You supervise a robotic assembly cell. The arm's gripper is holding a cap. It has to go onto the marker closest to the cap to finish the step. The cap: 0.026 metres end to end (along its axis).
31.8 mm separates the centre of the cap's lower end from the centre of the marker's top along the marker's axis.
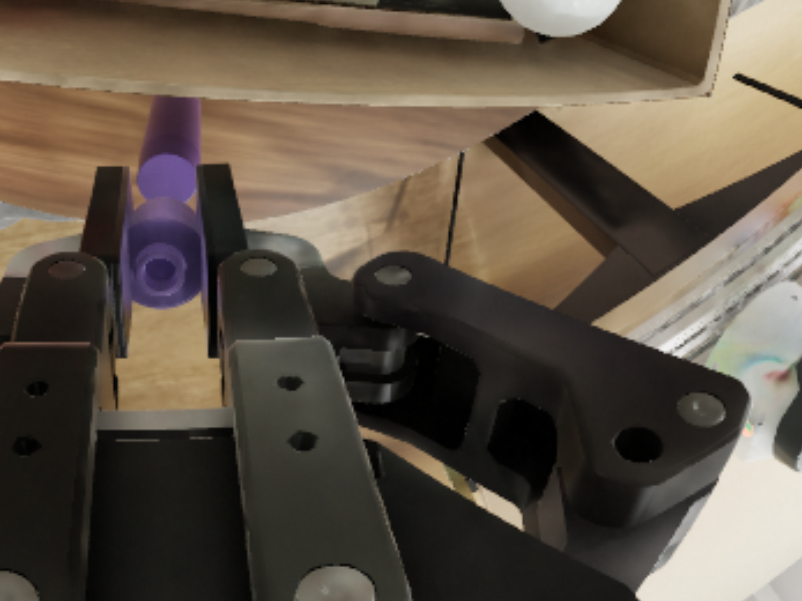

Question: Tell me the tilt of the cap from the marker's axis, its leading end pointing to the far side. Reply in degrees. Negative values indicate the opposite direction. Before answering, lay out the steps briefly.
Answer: If it were straight, the cap would be seen about 28° from end-on
It's seen about 17° from end-on
Its rear end leans 28 - 17 = 11° to the near side, so its leading end points to the far side
Answer: 11
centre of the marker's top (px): (167, 181)
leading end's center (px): (164, 231)
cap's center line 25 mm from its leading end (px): (162, 271)
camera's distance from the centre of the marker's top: 18.0 cm
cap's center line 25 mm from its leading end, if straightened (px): (160, 296)
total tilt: 11°
